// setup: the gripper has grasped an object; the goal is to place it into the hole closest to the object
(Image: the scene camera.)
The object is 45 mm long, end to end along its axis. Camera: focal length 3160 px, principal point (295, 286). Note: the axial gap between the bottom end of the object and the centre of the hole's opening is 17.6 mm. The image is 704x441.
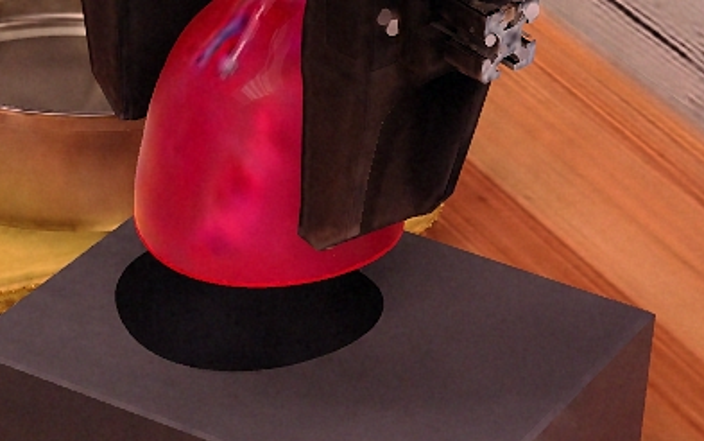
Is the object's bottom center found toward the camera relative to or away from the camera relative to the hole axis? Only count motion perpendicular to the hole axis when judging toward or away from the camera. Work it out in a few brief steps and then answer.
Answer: Bottom at (267, 219), hole at (247, 300)
Gap along the axis ≈ 17.6 mm
Pushed straight in, it lands at (263, 314)
Its miss has a component of 13.4 px toward the camera
Scale that way ≈ 3.27 px/mm
Offset = 13.4 / 3.27 = 4.1 mm
So: Toward
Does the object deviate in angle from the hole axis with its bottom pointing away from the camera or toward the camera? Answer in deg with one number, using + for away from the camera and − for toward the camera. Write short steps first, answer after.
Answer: Bottom at (267, 219)
30 mm back along its center line: (275, 50)
If it were straight, that would be at (275, 50)
The difference has a component of 0.4 px toward the camera
At about 2.99 px/mm, that's 0.4 / 2.99 = 0.1 mm
Its top leans asin(0.1 / 30) = 0° that way
So: 0
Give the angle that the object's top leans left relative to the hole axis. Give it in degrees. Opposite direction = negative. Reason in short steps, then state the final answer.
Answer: Bottom at (267, 219)
30 mm back along its center line: (275, 50)
If it were straight, that would be at (275, 50)
The difference has a component of 0.5 px right
At about 6.54 px/mm, that's 0.5 / 6.54 = 0.1 mm
Its top leans asin(0.1 / 30) = 0° that way
So: 0
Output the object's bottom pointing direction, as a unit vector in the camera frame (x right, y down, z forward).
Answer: [-0.04, 0.85, 0.52]
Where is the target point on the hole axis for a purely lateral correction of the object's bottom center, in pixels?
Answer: (250, 206)
